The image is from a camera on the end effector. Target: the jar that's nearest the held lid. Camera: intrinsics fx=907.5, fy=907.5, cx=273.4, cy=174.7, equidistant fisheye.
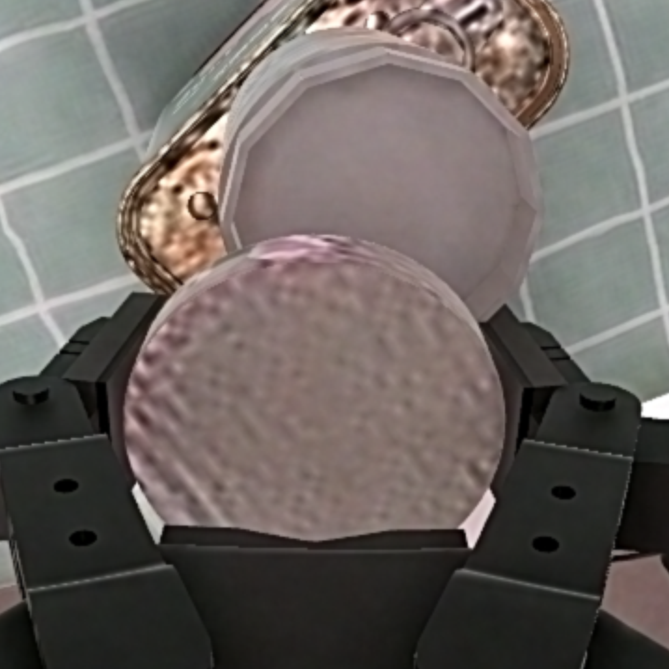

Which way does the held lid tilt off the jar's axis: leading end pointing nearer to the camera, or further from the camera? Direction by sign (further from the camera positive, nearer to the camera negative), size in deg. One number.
2.6

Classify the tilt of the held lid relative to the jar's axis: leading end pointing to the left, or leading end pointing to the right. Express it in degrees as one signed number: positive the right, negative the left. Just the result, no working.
5.6

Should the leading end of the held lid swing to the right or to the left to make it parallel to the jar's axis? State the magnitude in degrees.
Left, 5.6°

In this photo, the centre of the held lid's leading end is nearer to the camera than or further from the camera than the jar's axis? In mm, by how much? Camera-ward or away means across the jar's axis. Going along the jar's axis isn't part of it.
Further, 22.2 mm

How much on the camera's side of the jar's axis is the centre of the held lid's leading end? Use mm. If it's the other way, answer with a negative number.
-22.2
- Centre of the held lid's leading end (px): (314, 404)
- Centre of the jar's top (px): (388, 219)
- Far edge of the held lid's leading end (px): (366, 539)
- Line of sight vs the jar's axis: 21.1°
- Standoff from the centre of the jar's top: 5.2 mm
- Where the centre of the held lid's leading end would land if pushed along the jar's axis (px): (310, 388)
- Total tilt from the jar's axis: 6.2°
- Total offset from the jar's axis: 29.6 mm
